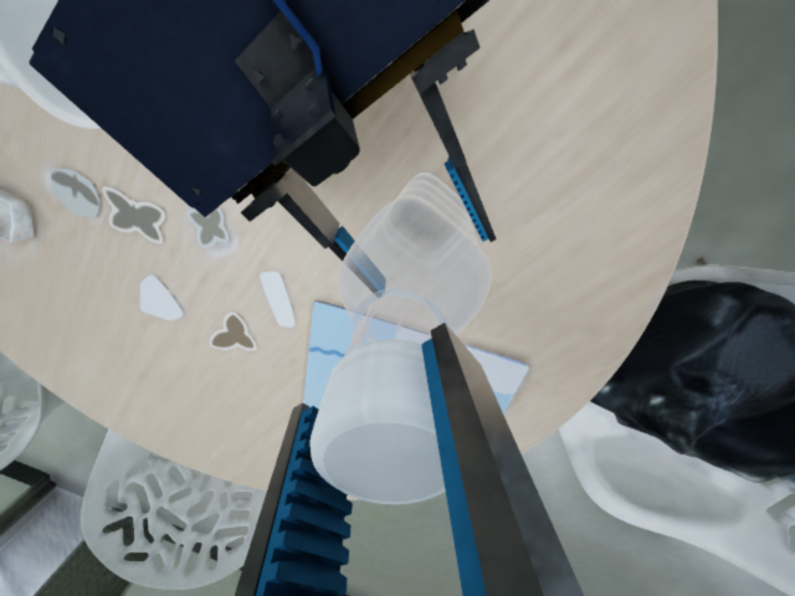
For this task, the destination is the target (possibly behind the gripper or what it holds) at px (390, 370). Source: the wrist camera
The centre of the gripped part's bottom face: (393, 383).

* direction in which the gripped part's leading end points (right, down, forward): [0.03, -0.48, 0.88]
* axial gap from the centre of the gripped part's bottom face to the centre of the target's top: 5.0 mm
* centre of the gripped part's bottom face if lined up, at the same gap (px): (387, 383)
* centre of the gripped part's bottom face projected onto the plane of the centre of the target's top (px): (396, 370)
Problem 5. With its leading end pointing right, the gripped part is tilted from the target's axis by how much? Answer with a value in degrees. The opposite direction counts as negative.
-7
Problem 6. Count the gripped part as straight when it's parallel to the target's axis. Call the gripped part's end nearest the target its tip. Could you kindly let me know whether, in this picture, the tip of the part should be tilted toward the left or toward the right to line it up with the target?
The tip should be tilted toward the right.
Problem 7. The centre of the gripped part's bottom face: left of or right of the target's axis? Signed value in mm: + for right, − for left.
1.7
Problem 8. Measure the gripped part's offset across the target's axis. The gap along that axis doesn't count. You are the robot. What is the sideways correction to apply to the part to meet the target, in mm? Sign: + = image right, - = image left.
-1.7 mm
